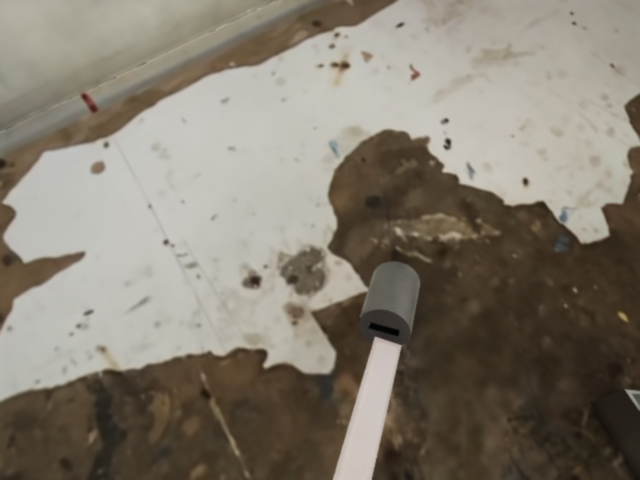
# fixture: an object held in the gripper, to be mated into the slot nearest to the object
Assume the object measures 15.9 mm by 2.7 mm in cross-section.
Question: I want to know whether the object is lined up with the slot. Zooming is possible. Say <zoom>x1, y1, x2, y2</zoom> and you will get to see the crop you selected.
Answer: <zoom>310, 270, 490, 450</zoom>
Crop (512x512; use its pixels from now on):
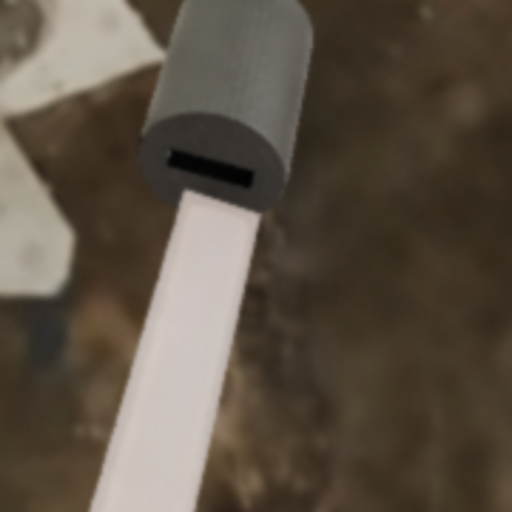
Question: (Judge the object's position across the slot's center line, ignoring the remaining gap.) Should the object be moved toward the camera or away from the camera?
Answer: away from the camera
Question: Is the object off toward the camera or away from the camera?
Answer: toward the camera
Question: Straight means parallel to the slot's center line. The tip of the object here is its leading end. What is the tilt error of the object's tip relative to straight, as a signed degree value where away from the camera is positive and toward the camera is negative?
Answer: +4°
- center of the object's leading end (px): (221, 206)
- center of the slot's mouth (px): (210, 168)
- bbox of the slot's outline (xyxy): [166, 148, 255, 188]
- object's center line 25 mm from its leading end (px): (198, 294)
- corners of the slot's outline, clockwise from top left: (170, 148), (255, 171), (250, 188), (166, 166)
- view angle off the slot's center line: 45°
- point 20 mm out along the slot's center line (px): (194, 236)
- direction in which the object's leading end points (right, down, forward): [0.28, -0.50, 0.82]
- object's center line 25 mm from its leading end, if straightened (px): (199, 300)
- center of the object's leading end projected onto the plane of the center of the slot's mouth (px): (234, 149)
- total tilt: 4°
